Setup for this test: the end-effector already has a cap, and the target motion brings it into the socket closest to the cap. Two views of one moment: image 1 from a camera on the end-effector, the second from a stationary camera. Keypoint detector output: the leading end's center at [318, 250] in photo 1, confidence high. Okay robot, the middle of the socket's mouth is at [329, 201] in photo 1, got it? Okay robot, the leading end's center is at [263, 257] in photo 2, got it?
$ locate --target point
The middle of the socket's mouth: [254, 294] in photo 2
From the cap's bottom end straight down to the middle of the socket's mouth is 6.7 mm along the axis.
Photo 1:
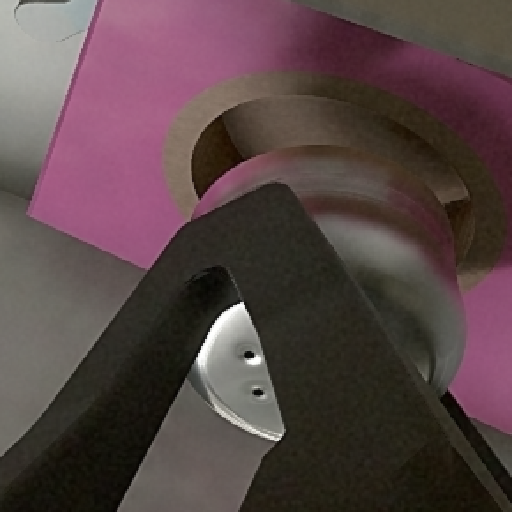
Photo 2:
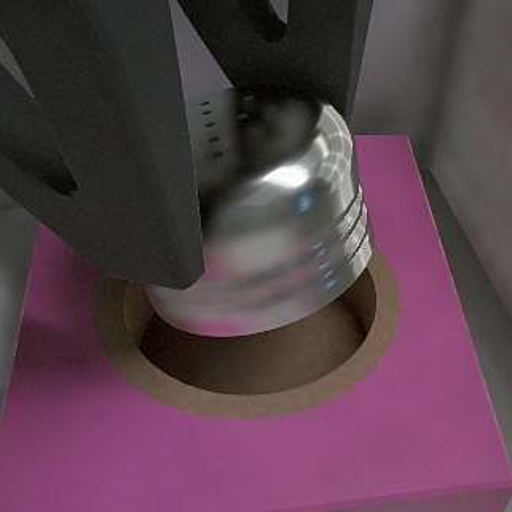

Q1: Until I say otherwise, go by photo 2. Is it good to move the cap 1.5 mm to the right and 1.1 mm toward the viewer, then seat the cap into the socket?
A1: No. That move goes the wrong way. Tilt the cap's back end 15.3° to the right and 9.8° toward the viewer, pivoting on its leading end. Move the cap 1.5 mm to the left and 1.1 mm toward the viewer. Then guide it straight in.
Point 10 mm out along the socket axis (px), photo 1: [308, 260]
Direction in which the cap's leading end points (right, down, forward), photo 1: [0.08, -0.64, 0.77]
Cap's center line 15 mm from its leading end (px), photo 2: [228, 168]
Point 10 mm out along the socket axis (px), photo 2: [251, 246]
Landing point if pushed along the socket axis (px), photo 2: [264, 288]
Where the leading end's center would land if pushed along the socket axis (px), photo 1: [332, 211]
